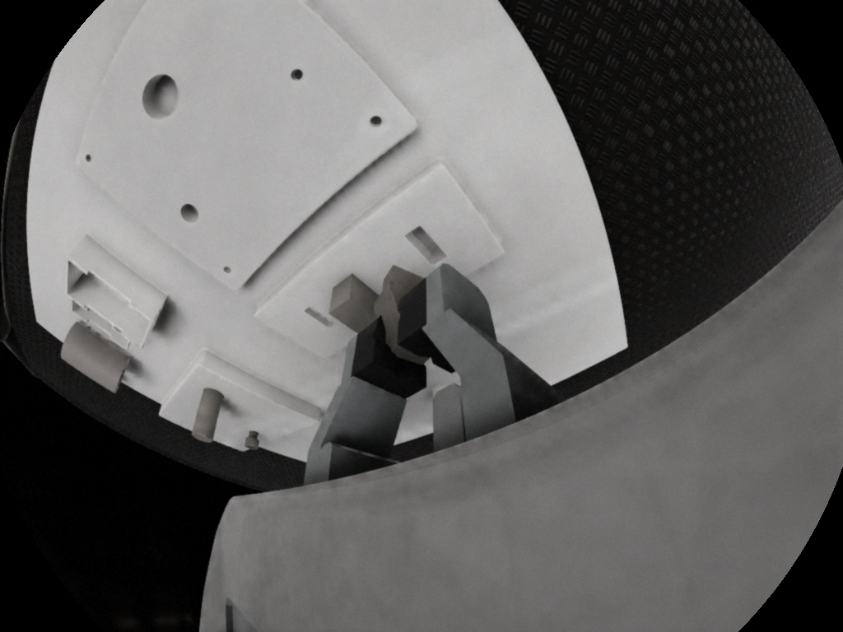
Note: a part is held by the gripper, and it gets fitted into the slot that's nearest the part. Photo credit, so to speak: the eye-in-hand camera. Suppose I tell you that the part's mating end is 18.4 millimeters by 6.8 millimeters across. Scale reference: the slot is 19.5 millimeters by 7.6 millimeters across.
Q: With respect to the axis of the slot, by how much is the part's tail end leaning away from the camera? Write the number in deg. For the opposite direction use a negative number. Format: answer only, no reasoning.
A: -1

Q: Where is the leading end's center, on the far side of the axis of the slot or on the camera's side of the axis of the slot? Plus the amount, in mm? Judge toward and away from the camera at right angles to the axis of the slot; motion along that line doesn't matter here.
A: camera's side, 9 mm

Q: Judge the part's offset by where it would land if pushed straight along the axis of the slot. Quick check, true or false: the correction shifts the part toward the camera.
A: False

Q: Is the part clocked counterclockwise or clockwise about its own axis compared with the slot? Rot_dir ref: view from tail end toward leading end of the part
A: counterclockwise

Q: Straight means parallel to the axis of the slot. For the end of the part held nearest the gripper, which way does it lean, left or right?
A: left

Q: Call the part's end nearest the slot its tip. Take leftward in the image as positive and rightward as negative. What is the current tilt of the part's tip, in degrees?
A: -4°

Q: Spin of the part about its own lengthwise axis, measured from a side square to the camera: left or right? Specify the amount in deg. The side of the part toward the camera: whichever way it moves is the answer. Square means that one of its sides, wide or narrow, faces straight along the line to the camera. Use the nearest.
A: right, 30°
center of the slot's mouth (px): [426, 246]
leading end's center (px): [414, 283]
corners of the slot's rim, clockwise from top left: [404, 236], [419, 225], [447, 257], [432, 266]
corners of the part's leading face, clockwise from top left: [393, 264], [445, 287], [434, 301], [383, 280]
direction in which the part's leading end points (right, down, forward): [-0.02, -0.73, 0.68]

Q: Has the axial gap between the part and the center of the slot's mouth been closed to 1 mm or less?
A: no
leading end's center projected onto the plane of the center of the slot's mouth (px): [408, 231]
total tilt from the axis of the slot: 4°
